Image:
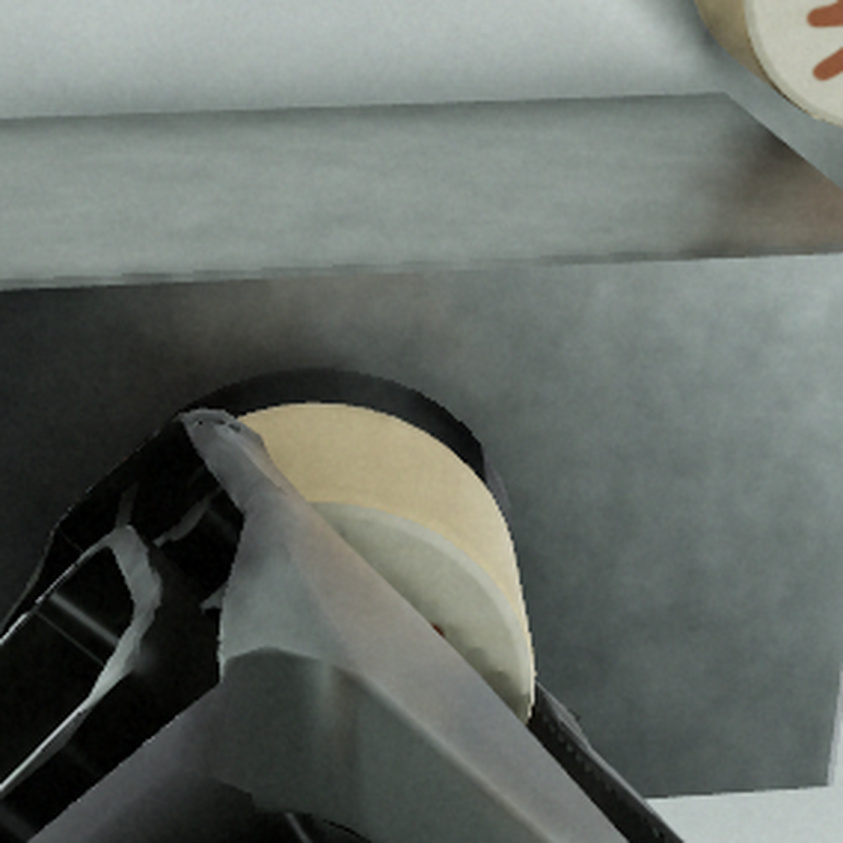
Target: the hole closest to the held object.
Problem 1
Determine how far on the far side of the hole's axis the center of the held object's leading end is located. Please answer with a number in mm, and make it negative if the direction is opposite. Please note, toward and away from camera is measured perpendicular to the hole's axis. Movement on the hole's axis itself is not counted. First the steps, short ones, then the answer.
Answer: Leading end at (318, 568), hole at (301, 564)
Gap along the axis ≈ 5.1 mm
Pushed straight in, it lands at (306, 526)
Its miss has a component of 35.2 px towards the camera
Scale that way ≈ 12.86 px/mm
Offset = 35.2 / 12.86 = 2.7 mm
=> -2.7
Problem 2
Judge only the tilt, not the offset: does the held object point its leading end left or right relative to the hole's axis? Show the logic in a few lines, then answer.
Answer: Leading end at (318, 568)
10 mm back along its center line: (319, 662)
If it were straight, that would be at (346, 660)
The difference has a component of 26.7 px left
At about 16.89 px/mm, that's 26.7 / 16.89 = 1.6 mm
Its rear end leans asin(1.6 / 10) = 9° that way, so its leading end points right
=> Right
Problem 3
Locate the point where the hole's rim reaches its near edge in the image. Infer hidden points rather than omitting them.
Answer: (246, 378)
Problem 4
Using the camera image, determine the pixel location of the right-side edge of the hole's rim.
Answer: (509, 502)
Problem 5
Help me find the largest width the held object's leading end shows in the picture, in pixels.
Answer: 387 px
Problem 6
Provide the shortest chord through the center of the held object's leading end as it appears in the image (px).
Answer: 331 px
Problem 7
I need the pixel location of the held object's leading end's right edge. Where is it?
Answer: (509, 529)
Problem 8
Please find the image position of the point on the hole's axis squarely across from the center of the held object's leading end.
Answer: (314, 607)
